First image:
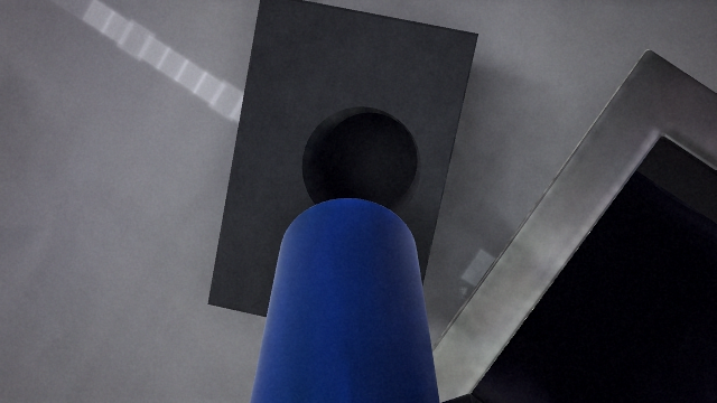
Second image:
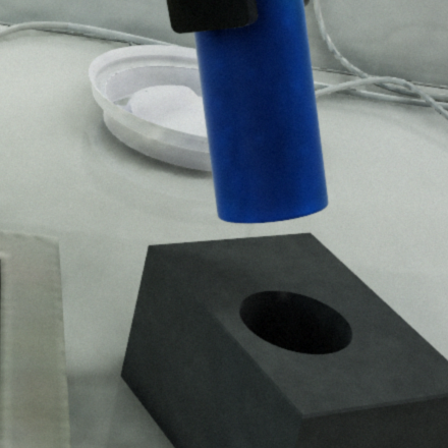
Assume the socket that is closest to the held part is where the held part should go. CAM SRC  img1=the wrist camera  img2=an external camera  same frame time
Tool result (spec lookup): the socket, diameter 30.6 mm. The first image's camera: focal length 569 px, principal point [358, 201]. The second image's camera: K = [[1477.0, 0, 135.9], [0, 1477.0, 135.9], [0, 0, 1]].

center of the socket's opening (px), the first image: [360, 167]
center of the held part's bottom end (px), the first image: [348, 256]
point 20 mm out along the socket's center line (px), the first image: [354, 172]
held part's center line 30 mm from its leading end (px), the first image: [346, 359]
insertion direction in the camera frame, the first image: [0.08, -0.11, 0.99]
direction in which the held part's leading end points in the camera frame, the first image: [0.00, -0.50, 0.86]
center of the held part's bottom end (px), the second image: [273, 210]
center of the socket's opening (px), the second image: [295, 321]
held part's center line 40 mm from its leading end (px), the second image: [254, 62]
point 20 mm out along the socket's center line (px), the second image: [313, 256]
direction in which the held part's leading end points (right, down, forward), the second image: [0.13, 0.98, 0.14]
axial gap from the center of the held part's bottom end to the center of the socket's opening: 23.8 mm
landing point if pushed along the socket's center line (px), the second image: [253, 287]
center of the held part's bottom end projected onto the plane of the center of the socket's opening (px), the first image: [357, 237]
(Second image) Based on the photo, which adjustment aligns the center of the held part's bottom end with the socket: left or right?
right
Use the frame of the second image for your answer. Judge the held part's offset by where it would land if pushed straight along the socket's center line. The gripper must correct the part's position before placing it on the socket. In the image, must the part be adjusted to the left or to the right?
To the right
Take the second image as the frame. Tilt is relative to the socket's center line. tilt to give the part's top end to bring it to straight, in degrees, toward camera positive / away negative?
+13°
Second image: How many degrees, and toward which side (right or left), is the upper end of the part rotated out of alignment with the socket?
21° to the left
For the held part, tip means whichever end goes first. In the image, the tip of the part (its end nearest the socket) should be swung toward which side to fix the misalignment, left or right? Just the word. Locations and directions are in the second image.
left
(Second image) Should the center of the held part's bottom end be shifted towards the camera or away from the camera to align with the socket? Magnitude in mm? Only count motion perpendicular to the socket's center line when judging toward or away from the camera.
towards, 12.3 mm
